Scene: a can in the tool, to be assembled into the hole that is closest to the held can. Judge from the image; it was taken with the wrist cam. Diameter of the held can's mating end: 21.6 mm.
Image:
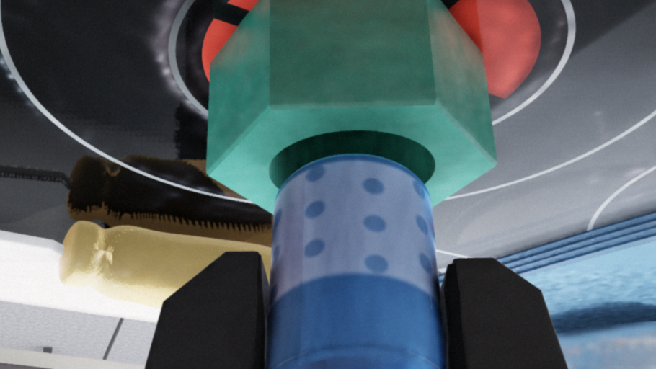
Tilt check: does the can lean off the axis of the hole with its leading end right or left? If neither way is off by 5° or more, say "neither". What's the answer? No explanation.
neither
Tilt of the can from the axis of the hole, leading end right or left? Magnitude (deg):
right, 1°
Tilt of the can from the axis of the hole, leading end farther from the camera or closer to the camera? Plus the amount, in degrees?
farther, 16°
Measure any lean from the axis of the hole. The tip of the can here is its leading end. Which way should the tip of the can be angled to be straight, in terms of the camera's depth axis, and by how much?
Toward the camera, 16°
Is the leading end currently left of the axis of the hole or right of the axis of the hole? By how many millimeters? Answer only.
0 mm
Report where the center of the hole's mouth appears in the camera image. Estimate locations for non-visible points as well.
(352, 171)
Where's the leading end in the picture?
(352, 204)
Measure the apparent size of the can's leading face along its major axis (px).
156 px
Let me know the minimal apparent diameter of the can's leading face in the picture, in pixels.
101 px
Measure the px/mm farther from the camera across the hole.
3.2
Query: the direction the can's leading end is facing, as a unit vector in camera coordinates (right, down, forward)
[0.00, -0.73, 0.68]
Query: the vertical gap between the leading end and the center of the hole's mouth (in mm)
5 mm
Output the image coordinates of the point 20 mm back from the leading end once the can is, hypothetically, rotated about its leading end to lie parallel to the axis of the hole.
(359, 346)
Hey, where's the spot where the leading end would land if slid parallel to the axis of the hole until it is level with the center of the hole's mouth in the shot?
(351, 171)
